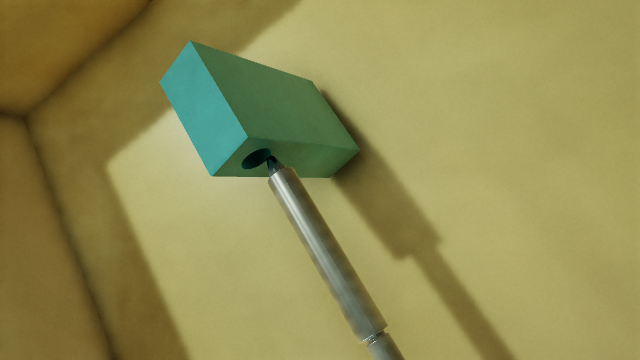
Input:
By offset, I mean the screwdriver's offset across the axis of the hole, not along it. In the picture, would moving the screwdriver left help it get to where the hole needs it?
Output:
Yes
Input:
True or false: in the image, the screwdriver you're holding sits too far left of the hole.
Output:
False
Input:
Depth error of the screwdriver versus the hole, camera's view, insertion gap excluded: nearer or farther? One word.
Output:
farther
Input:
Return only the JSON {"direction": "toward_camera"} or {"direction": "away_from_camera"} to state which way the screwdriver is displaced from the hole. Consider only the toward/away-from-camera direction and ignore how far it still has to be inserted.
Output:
{"direction": "away_from_camera"}
